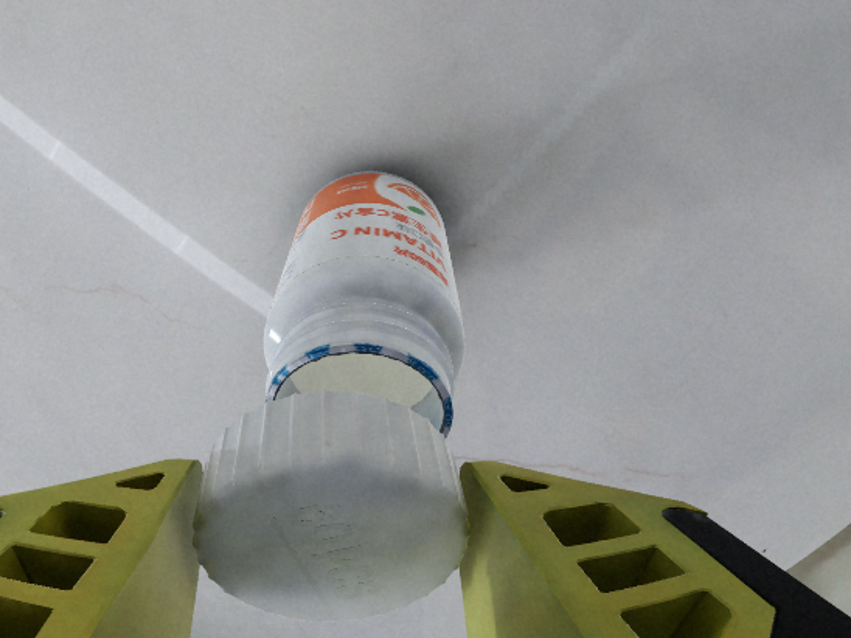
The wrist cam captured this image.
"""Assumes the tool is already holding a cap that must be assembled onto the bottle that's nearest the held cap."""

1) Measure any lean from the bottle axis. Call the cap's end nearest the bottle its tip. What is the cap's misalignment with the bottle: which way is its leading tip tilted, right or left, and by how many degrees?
Left, 6 degrees
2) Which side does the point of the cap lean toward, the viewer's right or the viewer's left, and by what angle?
The viewer's left, 6°
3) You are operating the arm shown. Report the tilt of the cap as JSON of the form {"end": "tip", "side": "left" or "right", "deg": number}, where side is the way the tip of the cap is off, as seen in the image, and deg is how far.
{"end": "tip", "side": "left", "deg": 6}
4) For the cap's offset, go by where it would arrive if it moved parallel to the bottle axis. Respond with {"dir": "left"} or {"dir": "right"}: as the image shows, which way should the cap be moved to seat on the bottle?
{"dir": "right"}
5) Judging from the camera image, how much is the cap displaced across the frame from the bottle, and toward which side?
4 mm toward the left
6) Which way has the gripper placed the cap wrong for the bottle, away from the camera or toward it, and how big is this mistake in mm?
Away from the camera, 1 mm.
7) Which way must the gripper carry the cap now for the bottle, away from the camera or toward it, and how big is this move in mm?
Toward the camera, 1 mm.
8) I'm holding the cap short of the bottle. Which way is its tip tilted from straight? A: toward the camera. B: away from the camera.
B
